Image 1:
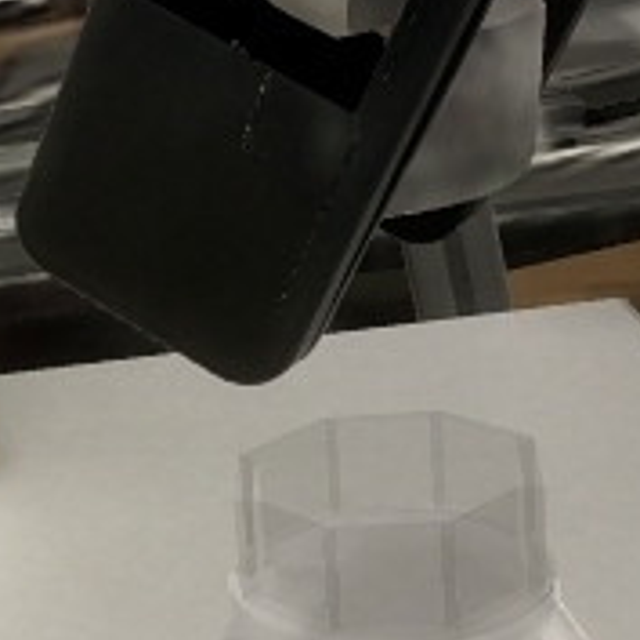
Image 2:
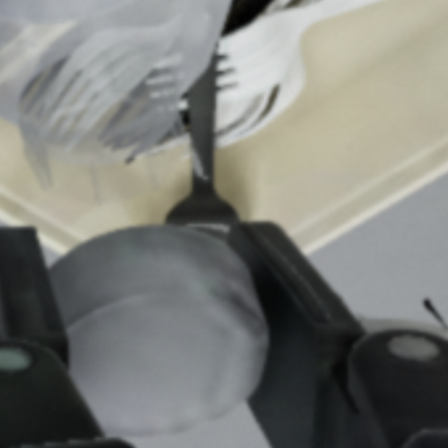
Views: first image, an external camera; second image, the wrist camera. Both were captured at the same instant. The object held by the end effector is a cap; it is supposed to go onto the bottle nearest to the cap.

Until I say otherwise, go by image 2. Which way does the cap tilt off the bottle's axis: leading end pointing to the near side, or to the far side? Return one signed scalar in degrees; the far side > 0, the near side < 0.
5
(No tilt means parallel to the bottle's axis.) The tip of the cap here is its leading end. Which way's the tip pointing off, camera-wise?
Away from the camera.
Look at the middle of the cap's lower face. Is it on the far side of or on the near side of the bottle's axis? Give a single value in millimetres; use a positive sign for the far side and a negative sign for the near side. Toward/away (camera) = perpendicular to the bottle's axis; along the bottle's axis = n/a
3.2
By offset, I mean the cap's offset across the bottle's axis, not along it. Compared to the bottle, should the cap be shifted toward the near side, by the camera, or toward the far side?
Toward the near side, 3.2 mm.
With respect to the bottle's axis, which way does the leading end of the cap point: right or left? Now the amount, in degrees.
1° left
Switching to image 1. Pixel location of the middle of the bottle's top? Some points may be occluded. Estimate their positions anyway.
(385, 469)
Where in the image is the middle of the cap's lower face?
(322, 160)
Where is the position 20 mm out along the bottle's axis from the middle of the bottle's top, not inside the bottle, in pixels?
(371, 215)
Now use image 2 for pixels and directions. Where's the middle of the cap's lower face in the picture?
(139, 299)
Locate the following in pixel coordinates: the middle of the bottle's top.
(106, 152)
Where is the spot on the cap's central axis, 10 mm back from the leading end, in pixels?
(153, 358)
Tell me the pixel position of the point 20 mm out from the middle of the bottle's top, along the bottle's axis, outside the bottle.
(128, 259)
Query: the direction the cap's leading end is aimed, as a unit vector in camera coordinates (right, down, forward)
[-0.04, -0.63, 0.78]
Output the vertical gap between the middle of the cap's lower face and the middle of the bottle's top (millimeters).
24.4
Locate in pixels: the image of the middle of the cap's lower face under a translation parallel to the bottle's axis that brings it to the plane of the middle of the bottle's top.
(112, 165)
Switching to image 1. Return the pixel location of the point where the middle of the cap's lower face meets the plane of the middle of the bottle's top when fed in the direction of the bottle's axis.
(341, 470)
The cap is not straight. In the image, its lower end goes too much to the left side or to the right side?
left
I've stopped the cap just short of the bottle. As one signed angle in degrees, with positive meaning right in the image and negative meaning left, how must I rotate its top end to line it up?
-5°
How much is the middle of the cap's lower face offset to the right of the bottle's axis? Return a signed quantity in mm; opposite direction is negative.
-3.3
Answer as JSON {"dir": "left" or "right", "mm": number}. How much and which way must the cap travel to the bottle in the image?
{"dir": "right", "mm": 3.3}
